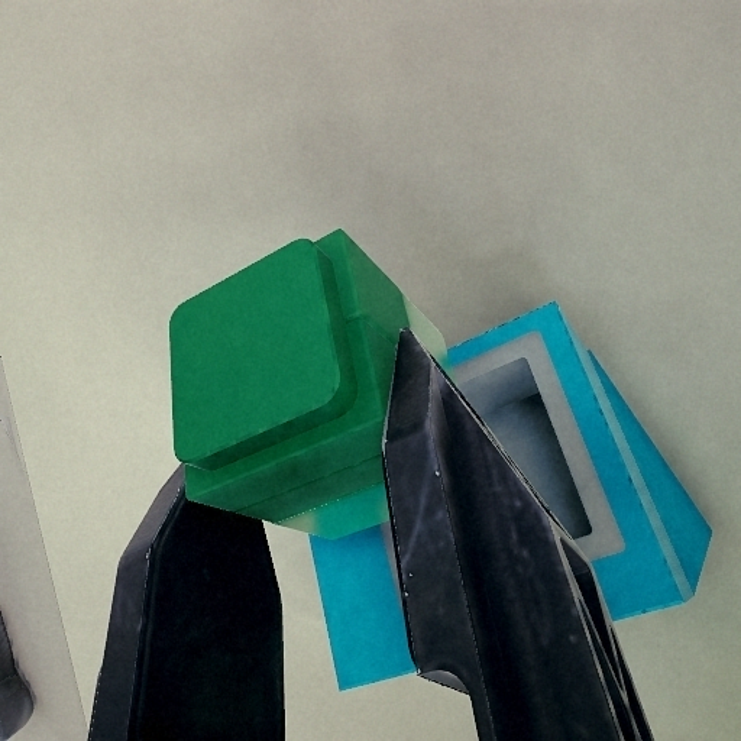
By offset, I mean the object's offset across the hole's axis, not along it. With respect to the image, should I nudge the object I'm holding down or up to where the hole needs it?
down

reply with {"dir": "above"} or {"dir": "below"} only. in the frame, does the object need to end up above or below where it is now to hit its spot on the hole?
{"dir": "below"}

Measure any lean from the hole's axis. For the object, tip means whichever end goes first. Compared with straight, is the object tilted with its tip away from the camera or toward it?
It's tilted with its tip toward the camera.

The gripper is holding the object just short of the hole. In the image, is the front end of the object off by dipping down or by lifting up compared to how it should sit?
down

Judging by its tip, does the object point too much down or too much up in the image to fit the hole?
down

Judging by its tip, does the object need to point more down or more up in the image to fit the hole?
up

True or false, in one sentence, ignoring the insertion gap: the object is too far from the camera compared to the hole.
True, it is too far from the camera.
